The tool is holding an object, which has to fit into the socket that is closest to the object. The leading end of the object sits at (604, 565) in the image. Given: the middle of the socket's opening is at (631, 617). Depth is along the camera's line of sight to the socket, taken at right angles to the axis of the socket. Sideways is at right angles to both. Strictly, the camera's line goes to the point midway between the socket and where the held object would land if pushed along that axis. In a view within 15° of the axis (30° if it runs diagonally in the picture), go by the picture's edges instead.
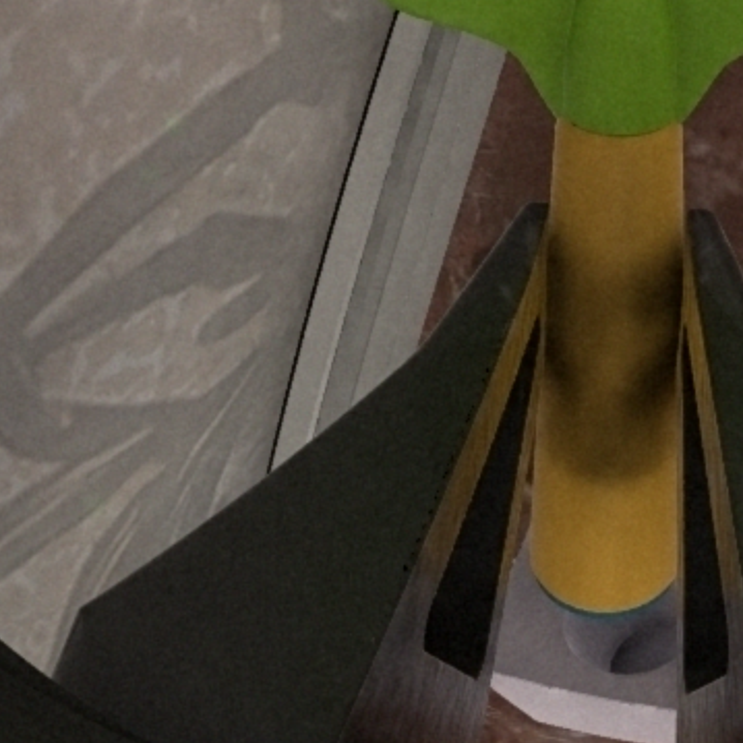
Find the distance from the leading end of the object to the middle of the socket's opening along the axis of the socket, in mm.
21 mm
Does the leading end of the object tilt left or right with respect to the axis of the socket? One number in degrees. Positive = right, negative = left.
-15
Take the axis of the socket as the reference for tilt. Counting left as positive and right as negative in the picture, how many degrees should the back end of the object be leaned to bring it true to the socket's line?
15°
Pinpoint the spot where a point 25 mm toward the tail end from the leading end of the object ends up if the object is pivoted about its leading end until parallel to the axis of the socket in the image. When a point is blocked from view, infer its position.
(567, 507)
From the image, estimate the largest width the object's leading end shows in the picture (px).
142 px
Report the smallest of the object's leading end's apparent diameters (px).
106 px
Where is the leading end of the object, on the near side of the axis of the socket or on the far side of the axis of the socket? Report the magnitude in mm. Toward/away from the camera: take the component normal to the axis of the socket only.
Far side, 3 mm
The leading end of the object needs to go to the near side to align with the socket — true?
Yes
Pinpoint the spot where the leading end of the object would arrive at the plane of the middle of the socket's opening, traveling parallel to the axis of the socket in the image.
(630, 604)
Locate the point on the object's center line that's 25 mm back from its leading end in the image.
(607, 501)
